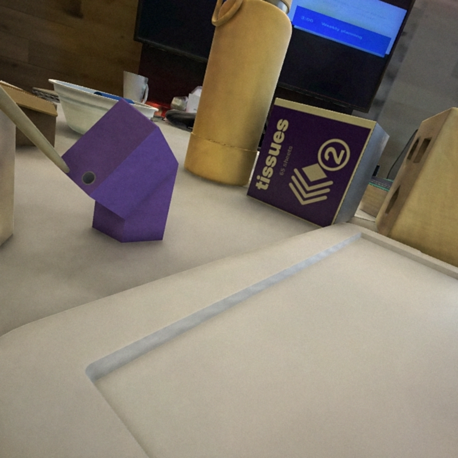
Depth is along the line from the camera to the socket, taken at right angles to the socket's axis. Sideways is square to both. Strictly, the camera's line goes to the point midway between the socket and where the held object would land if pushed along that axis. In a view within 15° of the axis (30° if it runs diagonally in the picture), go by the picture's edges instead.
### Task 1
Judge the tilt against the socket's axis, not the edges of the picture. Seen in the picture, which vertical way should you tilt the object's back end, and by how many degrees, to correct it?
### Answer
Down, 7°

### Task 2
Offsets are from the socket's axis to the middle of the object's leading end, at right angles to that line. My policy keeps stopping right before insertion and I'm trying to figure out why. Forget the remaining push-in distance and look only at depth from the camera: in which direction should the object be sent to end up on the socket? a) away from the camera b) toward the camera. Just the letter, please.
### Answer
b

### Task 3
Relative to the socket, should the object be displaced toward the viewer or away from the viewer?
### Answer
Toward the viewer

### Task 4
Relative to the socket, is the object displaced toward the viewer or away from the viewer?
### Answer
Away from the viewer

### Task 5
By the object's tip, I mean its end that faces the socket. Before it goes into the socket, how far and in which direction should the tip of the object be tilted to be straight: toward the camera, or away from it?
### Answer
9° toward the camera
